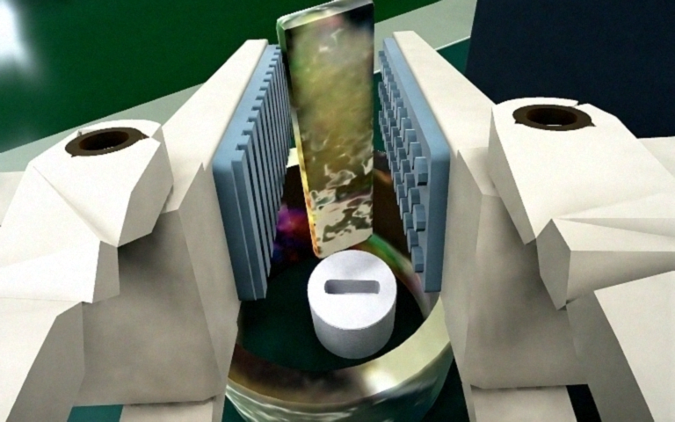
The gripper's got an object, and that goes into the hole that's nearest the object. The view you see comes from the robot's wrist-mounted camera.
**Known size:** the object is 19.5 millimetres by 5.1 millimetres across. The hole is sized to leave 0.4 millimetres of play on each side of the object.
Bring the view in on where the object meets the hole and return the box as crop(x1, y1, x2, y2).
crop(200, 60, 490, 350)
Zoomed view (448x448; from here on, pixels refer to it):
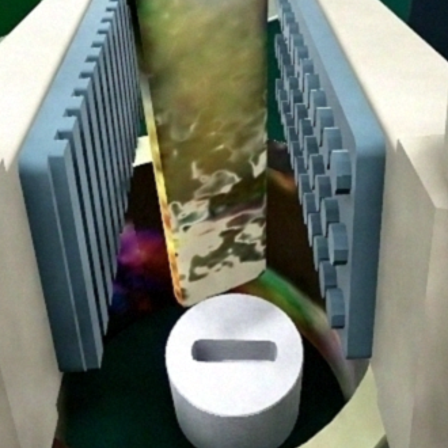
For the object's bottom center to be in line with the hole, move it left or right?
Right
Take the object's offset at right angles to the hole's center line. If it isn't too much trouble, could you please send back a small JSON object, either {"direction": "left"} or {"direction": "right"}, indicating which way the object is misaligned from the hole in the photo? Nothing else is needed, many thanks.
{"direction": "left"}
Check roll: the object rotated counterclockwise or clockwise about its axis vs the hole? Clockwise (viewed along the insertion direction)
Counterclockwise
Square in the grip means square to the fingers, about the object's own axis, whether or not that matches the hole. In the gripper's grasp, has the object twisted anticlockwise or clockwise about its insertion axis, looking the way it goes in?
Anticlockwise
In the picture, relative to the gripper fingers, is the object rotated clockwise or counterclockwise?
It's rotated counterclockwise.
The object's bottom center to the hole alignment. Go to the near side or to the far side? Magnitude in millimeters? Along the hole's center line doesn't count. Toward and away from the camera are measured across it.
0.5 mm to the far side
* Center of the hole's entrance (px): (234, 351)
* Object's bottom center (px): (220, 285)
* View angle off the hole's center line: 29°
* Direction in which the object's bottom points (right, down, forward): [0.05, 0.60, 0.80]
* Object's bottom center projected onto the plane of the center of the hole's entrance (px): (225, 353)
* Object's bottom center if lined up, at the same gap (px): (230, 282)
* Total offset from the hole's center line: 2.1 mm
